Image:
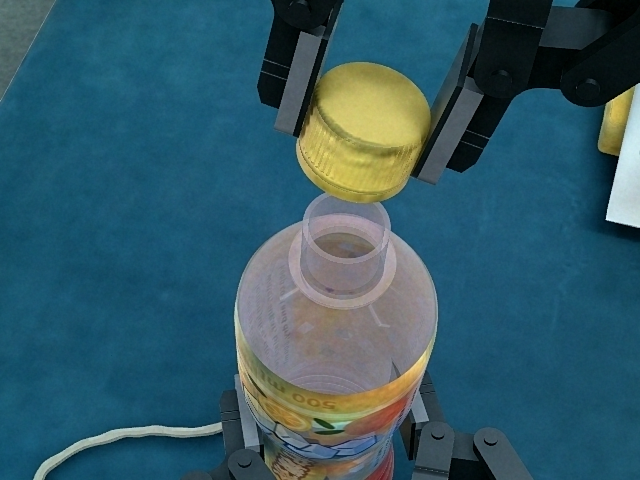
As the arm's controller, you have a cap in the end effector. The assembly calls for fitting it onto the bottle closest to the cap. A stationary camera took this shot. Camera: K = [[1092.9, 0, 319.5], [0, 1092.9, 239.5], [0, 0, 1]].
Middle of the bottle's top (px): [346, 225]
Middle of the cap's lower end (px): [353, 156]
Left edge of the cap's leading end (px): [296, 141]
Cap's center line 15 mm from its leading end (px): [368, 117]
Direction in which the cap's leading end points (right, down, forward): [-0.22, 0.58, 0.78]
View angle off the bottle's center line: 32°
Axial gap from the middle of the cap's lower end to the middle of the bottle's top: 0.0337 m
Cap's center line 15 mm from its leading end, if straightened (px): [358, 121]
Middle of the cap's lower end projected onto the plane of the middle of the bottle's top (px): [344, 224]
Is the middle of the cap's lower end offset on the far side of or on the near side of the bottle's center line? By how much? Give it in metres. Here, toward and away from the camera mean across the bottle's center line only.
Far side, 0.0002 m
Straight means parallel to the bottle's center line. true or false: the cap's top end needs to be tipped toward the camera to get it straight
true
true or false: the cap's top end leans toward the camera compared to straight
false
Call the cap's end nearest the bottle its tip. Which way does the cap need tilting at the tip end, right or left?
Right
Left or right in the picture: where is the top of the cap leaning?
Right
